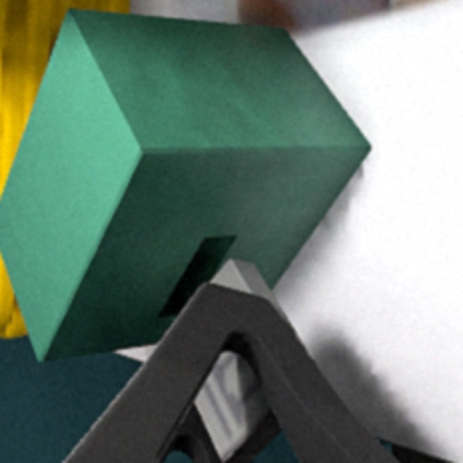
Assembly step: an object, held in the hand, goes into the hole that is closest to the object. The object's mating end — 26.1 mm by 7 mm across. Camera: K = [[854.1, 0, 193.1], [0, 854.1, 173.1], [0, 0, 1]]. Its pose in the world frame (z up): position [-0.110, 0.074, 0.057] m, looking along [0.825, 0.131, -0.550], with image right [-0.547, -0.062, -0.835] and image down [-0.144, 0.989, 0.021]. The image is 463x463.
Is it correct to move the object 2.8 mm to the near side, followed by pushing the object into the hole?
Not yet. Swing the object's tail end 5.9 degrees to the far side, pivoting on its leading end. Roll it 15.6 degrees counterclockwise, as seen from its tail end. Then make that move, and push it straight in.
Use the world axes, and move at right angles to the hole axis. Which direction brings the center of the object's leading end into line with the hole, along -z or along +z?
+z
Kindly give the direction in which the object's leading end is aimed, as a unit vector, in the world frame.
[0.84, -0.54, -0.07]
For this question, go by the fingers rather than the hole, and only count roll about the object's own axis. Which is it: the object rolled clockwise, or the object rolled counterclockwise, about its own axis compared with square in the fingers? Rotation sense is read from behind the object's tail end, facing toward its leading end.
clockwise
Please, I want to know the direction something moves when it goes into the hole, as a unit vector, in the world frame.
[0.79, -0.61, 0.00]
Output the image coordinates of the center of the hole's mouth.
(196, 277)
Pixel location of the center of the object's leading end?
(207, 299)
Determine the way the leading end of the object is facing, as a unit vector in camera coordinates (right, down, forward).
[-0.37, -0.66, 0.66]
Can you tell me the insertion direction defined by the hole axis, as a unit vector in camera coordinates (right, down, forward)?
[-0.40, -0.71, 0.58]
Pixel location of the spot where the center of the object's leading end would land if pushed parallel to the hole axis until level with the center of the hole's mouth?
(199, 283)
